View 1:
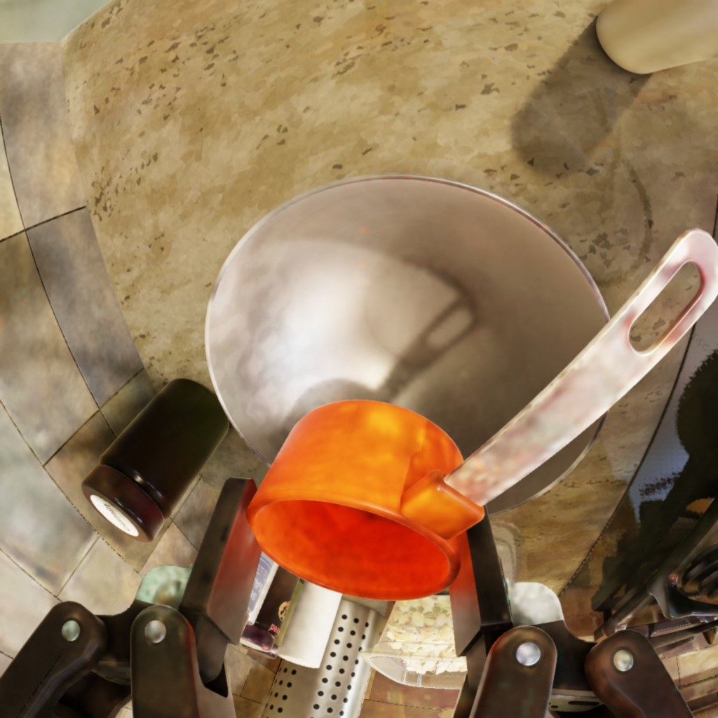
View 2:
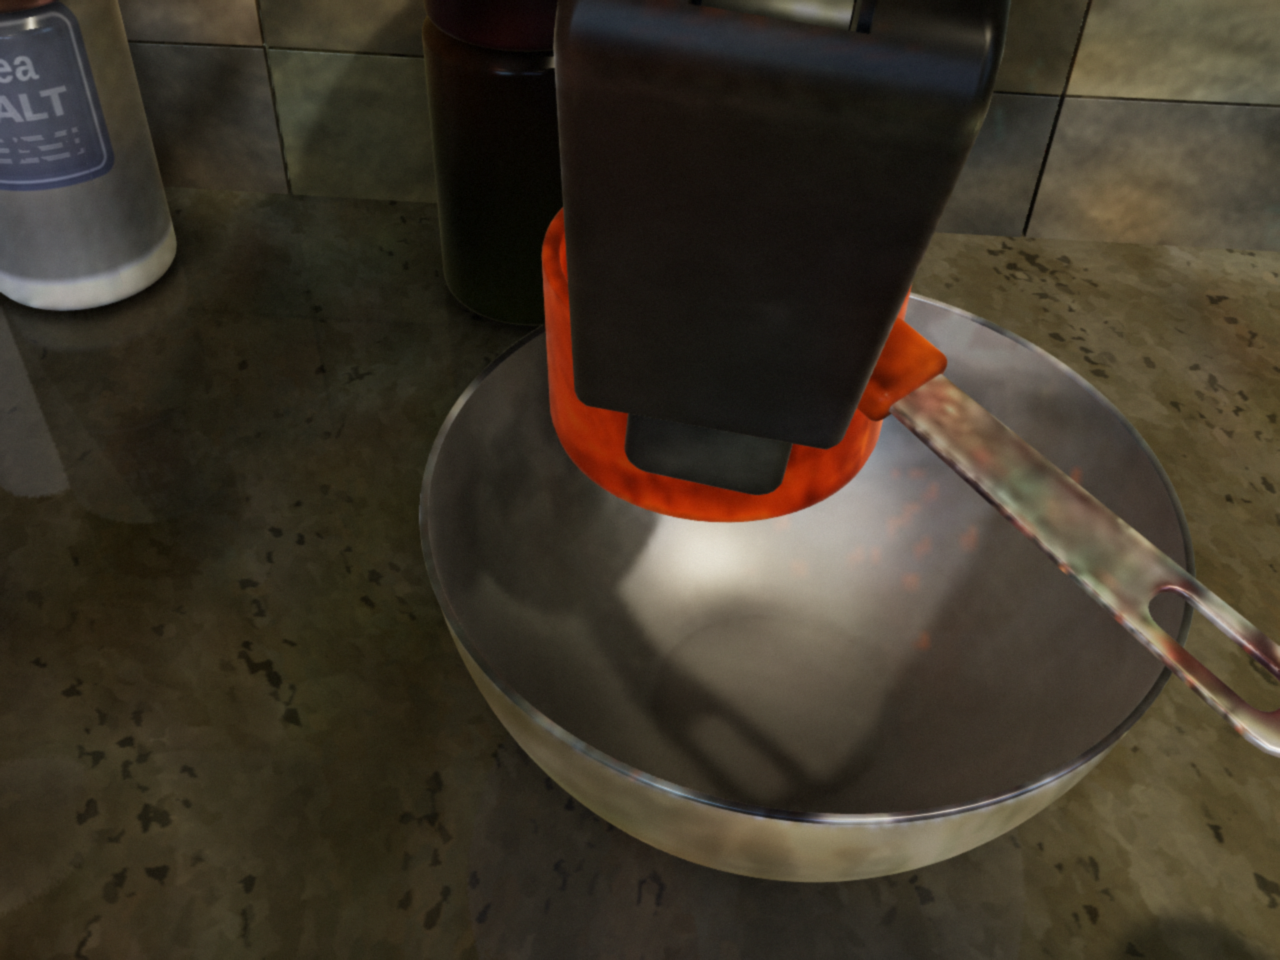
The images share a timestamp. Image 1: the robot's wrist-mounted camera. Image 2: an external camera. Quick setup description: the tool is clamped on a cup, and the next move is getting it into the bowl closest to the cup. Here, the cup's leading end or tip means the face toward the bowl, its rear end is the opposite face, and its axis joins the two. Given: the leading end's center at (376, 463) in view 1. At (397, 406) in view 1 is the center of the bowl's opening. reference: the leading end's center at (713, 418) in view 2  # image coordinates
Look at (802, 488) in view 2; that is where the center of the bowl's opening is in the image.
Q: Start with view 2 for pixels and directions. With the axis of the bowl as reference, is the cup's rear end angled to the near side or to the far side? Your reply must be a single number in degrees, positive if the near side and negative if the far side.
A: -1
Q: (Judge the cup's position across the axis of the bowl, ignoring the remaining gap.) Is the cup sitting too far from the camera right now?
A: Yes
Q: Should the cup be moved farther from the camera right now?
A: No
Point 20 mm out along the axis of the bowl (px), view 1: (384, 458)
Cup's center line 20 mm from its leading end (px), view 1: (359, 520)
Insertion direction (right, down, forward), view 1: [0.23, -0.53, 0.81]
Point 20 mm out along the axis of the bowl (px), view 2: (817, 392)
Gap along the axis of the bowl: 9 mm
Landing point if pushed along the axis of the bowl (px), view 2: (710, 458)
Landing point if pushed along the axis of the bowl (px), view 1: (381, 442)
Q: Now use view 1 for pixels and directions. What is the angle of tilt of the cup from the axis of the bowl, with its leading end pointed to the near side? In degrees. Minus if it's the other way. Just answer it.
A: 1
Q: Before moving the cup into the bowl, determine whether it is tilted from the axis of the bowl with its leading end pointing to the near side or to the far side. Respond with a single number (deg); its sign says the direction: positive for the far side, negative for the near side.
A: -1
